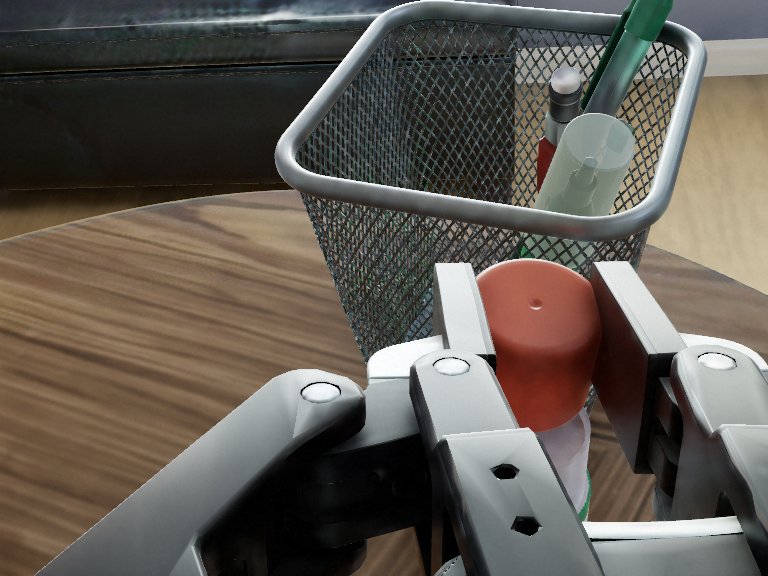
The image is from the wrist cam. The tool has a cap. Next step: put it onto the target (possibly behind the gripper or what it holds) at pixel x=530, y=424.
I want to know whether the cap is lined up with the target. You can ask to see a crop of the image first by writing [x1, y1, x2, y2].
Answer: [400, 260, 670, 530]
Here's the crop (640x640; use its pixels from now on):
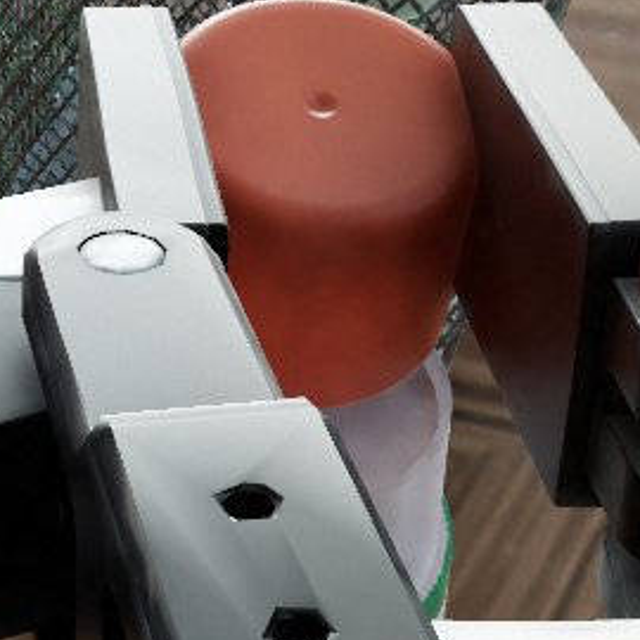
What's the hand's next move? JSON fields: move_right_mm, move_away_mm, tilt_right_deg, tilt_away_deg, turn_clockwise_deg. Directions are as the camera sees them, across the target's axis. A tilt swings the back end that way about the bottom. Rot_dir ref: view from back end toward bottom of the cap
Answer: {"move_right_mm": 2.0, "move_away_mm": -7.2, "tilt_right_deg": -6, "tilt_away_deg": 1, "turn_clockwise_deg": 0}
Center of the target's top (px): (308, 390)
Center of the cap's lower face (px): (287, 282)
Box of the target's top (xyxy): [166, 282, 452, 509]
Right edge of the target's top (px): (453, 399)
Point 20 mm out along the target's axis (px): (315, 229)
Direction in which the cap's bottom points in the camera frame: [-0.01, 0.70, 0.71]
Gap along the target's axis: 5 mm
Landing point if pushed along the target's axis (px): (286, 321)
